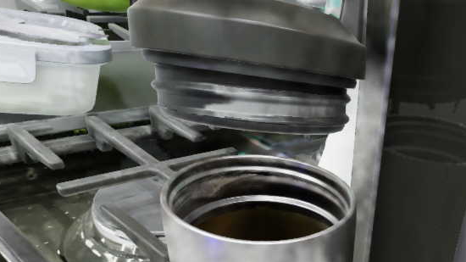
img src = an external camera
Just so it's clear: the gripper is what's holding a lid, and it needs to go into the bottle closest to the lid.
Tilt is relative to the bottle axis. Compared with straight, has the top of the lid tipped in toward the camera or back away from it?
It has tipped 14 degrees back away from the camera.

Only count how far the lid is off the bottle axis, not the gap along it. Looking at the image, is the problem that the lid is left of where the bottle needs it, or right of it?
It's left of it.

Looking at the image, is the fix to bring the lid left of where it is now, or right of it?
The fix is to bring it right.

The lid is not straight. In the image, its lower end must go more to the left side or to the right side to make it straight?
right

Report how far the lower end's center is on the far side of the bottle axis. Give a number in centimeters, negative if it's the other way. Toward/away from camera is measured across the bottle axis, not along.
0.1

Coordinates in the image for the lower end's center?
(257, 122)

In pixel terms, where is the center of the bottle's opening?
(262, 193)

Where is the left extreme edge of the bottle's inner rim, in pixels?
(164, 190)

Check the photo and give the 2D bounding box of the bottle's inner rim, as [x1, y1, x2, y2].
[166, 156, 350, 240]

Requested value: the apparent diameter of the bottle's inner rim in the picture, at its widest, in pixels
185 px

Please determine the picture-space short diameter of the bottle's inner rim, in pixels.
83 px

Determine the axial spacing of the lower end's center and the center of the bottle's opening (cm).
2.8 cm

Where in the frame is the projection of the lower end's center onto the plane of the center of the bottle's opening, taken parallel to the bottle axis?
(260, 192)
